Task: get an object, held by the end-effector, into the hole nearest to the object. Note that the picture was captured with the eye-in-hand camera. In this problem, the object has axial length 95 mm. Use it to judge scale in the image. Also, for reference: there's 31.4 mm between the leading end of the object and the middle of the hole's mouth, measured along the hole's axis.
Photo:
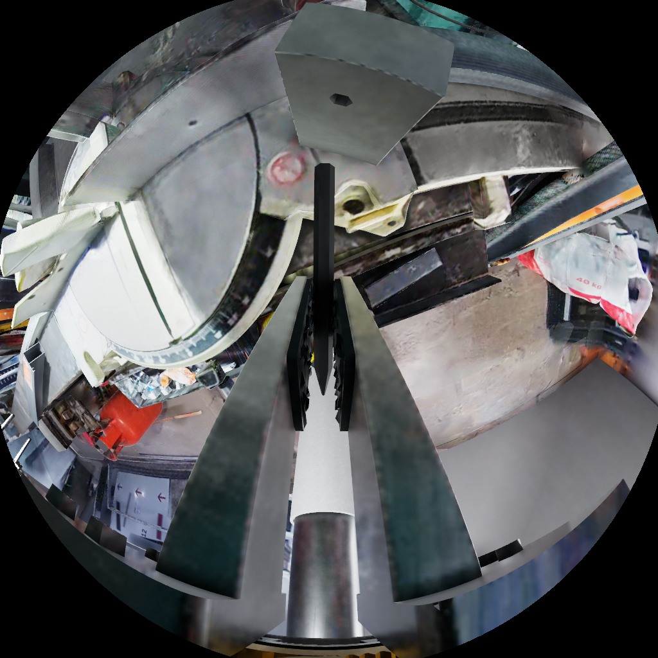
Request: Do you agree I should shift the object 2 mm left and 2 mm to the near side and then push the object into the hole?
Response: No. Tilt the object's back end 14° left and 9° to the far side, pivoting on its leading end. Then make that move, and guide it straight in.
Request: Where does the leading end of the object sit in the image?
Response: [324, 166]
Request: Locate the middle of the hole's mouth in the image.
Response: [340, 100]
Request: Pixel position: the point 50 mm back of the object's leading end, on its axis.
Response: [323, 291]
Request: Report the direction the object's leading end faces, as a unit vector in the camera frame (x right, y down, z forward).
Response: [0.01, -0.96, -0.27]
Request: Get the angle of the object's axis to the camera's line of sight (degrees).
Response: 66°
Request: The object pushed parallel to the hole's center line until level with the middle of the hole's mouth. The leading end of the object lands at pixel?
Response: [345, 103]
